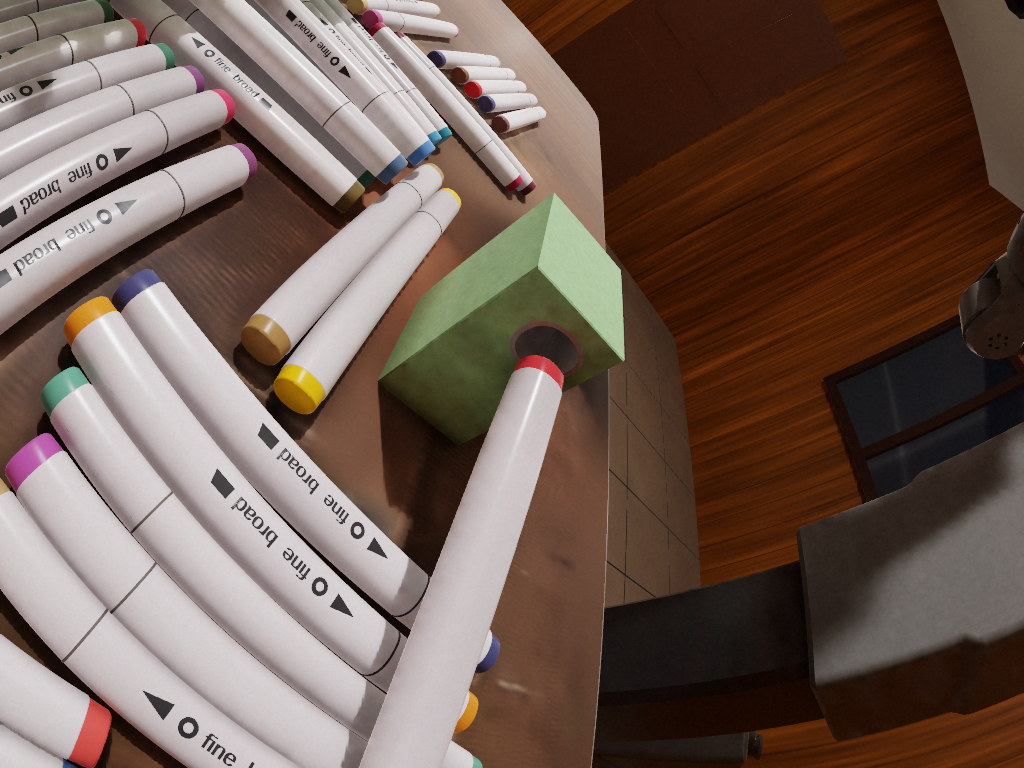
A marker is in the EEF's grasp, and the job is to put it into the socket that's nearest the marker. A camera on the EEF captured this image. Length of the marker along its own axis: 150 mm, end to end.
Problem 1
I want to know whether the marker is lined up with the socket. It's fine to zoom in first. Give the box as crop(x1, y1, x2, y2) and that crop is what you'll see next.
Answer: crop(380, 290, 640, 550)
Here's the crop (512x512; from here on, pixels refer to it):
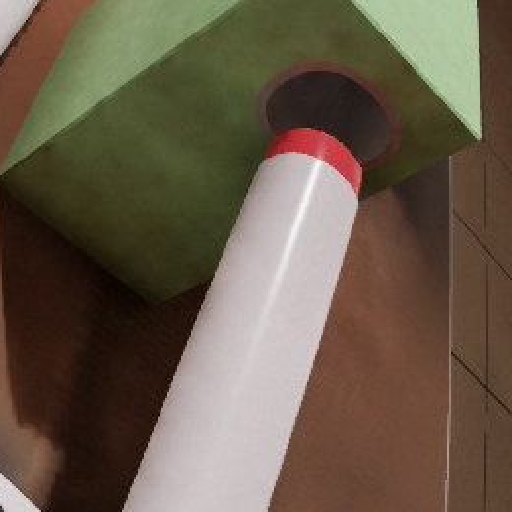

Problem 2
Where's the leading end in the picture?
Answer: (318, 158)

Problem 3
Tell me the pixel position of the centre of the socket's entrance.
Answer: (328, 122)

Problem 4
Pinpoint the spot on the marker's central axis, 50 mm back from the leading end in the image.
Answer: (209, 473)

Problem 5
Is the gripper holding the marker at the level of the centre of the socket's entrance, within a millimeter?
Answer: No

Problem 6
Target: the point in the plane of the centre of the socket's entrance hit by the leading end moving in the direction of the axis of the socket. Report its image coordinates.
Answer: (322, 128)

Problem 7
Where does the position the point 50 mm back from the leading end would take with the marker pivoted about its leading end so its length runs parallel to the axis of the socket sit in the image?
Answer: (267, 457)

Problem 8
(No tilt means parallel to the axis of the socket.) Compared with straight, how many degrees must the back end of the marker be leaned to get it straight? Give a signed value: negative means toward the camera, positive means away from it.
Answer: -10°

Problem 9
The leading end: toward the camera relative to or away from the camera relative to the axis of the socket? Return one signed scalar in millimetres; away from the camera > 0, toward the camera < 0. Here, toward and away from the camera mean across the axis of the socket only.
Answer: +1.4

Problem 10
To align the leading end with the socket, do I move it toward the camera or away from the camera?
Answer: Toward

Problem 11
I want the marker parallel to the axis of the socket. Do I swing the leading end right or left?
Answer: Left
